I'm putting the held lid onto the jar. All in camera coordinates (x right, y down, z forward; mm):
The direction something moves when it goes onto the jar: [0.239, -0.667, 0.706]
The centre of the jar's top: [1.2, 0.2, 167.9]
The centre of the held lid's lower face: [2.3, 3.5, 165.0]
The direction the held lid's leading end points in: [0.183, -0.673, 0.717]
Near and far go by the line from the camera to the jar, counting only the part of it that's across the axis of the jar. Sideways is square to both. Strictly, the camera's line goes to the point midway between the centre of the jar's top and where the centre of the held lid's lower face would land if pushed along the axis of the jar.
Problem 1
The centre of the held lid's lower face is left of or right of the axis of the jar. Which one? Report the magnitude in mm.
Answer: right, 2 mm
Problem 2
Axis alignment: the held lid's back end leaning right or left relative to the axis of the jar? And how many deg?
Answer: right, 3 degrees
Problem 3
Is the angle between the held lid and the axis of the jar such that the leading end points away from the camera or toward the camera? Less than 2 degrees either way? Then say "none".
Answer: none
